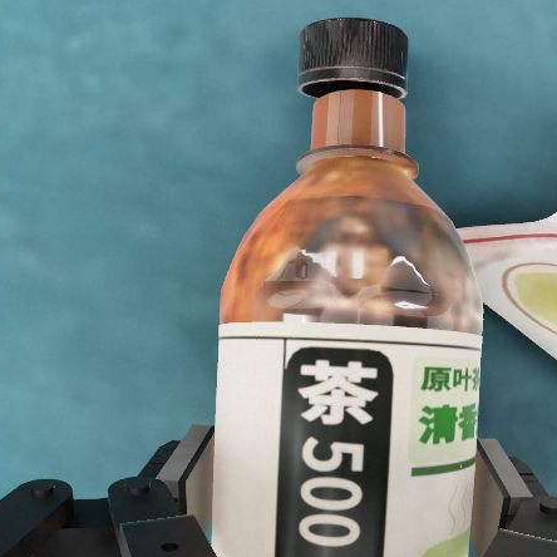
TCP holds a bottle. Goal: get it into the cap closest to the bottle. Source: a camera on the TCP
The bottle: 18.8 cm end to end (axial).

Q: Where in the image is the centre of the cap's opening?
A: (352, 92)

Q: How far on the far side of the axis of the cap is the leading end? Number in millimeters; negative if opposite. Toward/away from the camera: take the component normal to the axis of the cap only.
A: 0.5

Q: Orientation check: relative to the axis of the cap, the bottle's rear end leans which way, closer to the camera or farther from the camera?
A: closer

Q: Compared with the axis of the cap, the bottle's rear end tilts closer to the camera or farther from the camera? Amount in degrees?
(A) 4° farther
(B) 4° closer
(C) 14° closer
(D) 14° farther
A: C

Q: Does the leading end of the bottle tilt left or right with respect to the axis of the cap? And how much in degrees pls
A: 0°

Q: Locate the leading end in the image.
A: (359, 109)

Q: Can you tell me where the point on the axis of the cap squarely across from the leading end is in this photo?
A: (351, 109)

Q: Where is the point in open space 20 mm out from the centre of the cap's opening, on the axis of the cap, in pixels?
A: (349, 163)

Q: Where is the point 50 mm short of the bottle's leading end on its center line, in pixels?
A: (352, 292)

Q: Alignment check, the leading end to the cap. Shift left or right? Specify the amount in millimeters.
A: left, 2.2 mm

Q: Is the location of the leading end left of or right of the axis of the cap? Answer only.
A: right

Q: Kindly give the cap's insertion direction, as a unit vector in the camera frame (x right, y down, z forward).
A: [0.04, -0.98, -0.17]

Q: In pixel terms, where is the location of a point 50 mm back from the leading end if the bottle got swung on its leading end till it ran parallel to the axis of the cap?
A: (351, 292)

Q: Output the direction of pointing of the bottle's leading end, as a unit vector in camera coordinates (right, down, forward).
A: [0.05, -1.00, 0.07]

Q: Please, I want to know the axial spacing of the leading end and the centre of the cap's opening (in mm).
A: 4.8 mm

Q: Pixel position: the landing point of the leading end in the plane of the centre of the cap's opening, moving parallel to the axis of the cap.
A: (360, 92)
